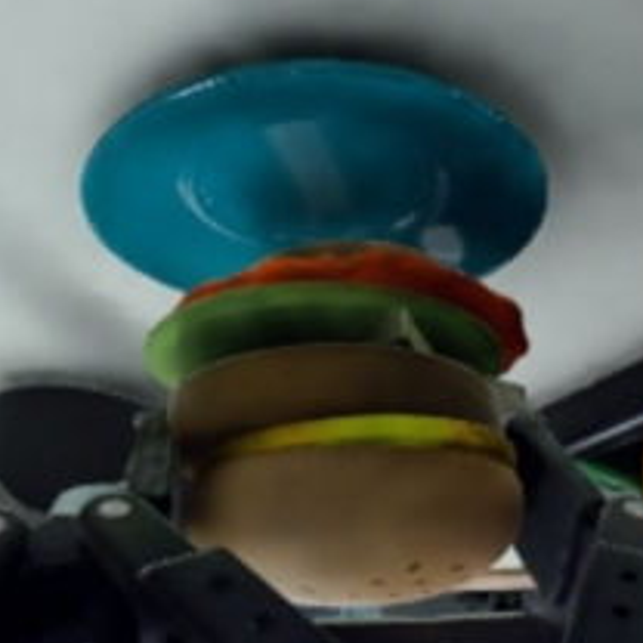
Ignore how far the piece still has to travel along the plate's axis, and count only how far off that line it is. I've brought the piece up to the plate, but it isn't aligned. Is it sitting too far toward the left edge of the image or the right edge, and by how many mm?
The right edge, 6.6 mm
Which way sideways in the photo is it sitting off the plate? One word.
right
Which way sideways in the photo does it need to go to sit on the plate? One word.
left
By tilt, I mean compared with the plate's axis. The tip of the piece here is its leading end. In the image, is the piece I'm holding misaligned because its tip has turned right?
No
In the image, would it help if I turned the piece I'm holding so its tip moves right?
Yes
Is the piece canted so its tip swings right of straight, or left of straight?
Left
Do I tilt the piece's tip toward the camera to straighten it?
Yes.
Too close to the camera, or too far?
Too far.
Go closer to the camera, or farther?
Closer.
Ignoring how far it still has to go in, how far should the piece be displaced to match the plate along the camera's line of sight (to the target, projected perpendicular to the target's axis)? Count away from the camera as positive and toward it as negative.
-11.8 mm
